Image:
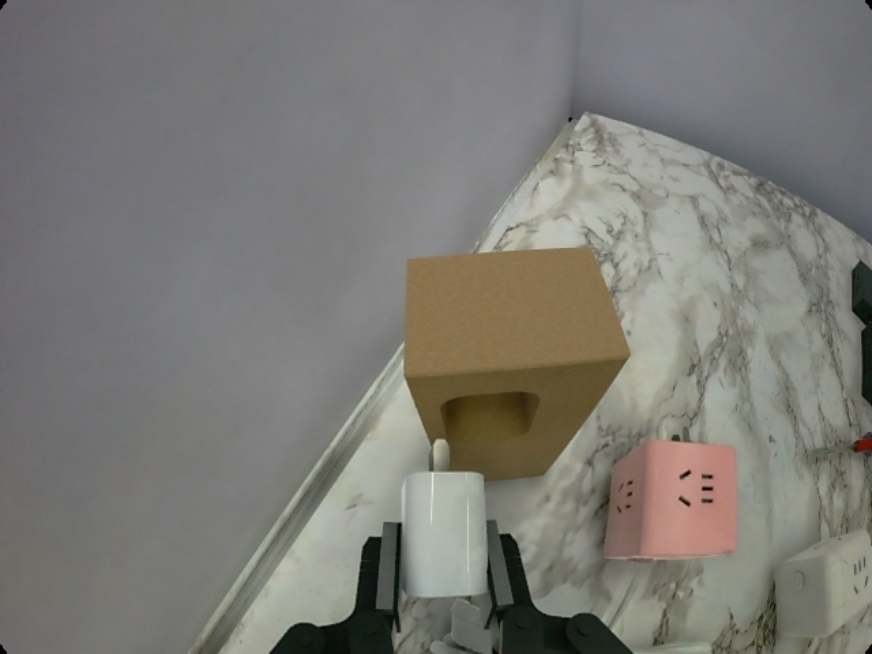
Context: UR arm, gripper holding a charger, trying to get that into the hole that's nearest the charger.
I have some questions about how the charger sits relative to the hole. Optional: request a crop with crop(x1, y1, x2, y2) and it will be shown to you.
crop(280, 364, 570, 654)
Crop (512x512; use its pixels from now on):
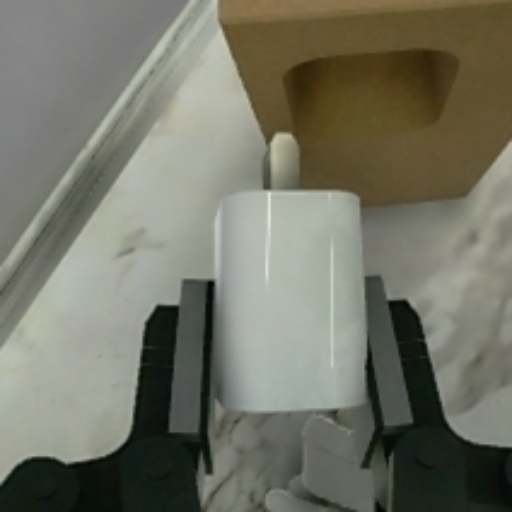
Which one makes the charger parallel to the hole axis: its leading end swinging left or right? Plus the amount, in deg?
0.4 deg left
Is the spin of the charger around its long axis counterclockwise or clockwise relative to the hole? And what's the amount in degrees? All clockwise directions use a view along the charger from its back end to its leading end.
13.4 deg clockwise
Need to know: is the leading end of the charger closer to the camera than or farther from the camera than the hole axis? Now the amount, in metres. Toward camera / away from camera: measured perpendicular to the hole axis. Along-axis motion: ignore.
0.0220 m farther
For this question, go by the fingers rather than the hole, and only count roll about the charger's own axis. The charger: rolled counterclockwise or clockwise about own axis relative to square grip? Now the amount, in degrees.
5.1 deg clockwise
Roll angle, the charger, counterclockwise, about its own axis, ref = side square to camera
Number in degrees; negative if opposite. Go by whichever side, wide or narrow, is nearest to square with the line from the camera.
-8.4
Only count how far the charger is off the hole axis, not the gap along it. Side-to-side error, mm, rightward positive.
-19.0 mm
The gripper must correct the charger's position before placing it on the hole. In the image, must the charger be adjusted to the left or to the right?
To the right
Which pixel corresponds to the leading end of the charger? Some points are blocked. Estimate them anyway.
(279, 141)
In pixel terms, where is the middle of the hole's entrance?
(369, 101)
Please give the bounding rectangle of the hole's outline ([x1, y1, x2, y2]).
[282, 49, 460, 138]
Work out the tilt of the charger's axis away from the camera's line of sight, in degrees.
72.8
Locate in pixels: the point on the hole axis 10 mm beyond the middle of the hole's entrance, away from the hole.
(374, 150)
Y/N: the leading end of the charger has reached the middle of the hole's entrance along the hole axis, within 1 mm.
Yes
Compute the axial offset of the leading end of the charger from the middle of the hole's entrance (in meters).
0.0003
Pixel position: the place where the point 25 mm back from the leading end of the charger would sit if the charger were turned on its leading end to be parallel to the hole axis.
(282, 251)
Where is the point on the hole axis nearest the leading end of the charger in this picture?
(369, 103)
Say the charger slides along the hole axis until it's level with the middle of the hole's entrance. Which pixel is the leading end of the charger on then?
(279, 140)
